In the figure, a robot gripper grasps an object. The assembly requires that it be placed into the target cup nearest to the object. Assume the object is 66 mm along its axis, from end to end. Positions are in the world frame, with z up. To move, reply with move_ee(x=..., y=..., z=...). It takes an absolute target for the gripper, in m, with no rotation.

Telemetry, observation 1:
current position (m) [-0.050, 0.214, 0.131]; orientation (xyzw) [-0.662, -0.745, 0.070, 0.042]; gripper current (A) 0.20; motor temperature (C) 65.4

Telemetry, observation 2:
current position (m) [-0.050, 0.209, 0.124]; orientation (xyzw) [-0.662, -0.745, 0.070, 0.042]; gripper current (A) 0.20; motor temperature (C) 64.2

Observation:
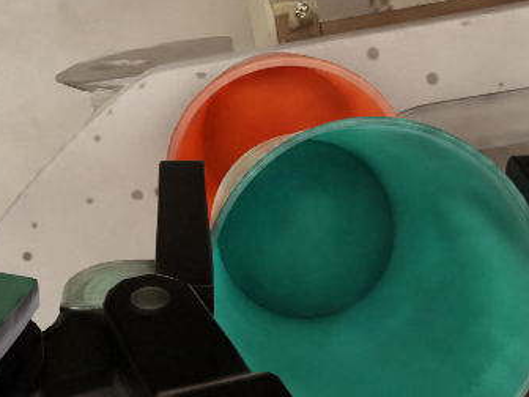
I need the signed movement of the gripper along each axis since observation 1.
[0.000, -0.005, -0.007]
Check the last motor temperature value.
64.2 C
